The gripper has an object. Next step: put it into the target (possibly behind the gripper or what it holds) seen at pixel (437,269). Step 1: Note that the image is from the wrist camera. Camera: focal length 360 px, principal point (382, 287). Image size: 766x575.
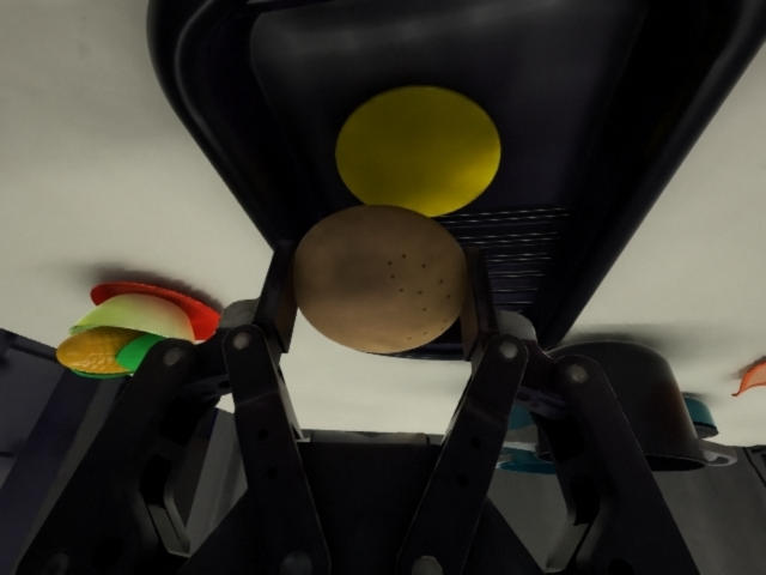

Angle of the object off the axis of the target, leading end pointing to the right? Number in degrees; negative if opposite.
-2
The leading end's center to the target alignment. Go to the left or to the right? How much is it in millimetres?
Right, 24.5 mm
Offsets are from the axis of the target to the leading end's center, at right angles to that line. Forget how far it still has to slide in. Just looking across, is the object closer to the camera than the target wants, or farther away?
closer
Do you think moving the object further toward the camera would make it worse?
Yes
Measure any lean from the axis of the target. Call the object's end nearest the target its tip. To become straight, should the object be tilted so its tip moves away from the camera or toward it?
It should be tilted so its tip moves toward the camera.
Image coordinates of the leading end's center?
(380, 275)
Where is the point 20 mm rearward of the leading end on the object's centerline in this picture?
(377, 313)
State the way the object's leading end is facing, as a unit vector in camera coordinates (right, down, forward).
[0.04, -0.70, 0.71]
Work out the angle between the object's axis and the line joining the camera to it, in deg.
43°
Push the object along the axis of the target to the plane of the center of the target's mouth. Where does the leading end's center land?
(383, 243)
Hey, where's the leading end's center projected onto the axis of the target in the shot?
(437, 300)
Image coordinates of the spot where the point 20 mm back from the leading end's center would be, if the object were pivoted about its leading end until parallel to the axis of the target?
(375, 320)
